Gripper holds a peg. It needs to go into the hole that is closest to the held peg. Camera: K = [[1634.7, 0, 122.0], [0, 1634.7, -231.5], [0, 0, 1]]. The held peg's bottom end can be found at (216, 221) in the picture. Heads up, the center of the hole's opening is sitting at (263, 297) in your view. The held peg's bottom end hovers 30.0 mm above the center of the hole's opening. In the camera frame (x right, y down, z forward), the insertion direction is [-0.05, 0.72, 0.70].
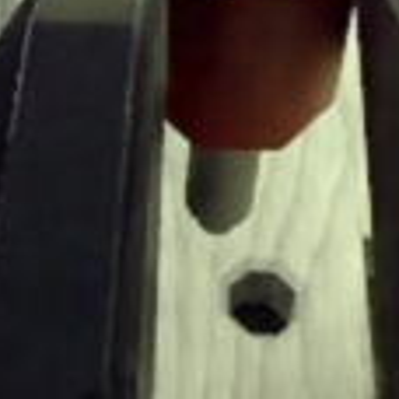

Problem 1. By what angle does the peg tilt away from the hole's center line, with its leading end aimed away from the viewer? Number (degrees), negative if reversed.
0.9

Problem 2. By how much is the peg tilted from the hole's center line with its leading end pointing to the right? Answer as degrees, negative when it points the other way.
1.5

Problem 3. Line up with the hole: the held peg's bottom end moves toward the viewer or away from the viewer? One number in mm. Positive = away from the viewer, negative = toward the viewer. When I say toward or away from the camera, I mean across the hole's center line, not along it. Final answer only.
10

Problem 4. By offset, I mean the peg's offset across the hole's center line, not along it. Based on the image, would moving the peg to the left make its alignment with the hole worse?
Yes
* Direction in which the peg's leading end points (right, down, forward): [-0.02, 0.71, 0.70]
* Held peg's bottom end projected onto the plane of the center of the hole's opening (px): (189, 377)
